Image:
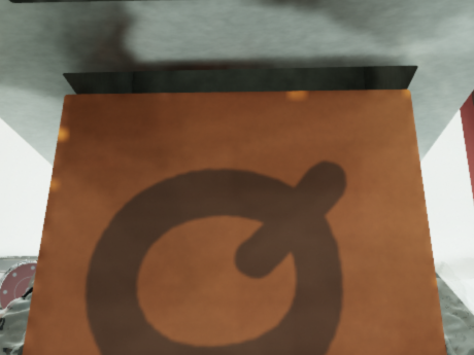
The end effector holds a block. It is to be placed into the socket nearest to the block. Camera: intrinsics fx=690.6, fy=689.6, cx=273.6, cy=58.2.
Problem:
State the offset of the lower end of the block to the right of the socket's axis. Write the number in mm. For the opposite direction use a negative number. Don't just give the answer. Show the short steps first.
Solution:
Leading end at (245,158), socket at (246,125)
Gap along the axis ≈ 6.2 mm
Pushed straight in, it lands at (244,124)
Its miss has a component of 1.4 px to the left
Scale that way ≈ 5.6 px/mm
Offset = 1.4 / 5.6 = 0.2 mm
Answer: -0.2

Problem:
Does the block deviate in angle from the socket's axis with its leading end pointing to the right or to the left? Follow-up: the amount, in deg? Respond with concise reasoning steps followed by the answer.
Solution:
Leading end at (245,158)
30 mm back along its center line: (244,340)
If it were straight, that would be at (246,343)
The difference has a component of 2.5 px to the left
At about 6.48 px/mm, that's 2.5 / 6.48 = 0.4 mm
Its back end leans asin(0.4 / 30) = 1° that way, so its leading end points to the right
Answer: 1 degree right

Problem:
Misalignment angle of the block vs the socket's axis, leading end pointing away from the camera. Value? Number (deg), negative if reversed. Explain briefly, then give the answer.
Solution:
If it were straight, the block would be seen about 74° from end-on
It's seen about 66° from end-on
Its back end leans 74 - 66 = 8° nearer to the camera, so its leading end points further from the camera
Answer: 8

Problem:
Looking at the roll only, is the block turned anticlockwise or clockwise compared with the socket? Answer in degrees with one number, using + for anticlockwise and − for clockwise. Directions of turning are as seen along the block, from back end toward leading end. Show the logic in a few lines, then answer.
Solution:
Across its leading end, its midline runs from (101,161) to (388,155)
Matched to the socket, that would run from (101,160) to (388,156)
So it's rolled about 1° anticlockwise
Answer: 1
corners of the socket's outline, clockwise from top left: (61,73), (418,65), (372,160), (127,166)
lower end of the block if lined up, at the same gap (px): (246,159)
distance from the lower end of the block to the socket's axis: 0.4 mm
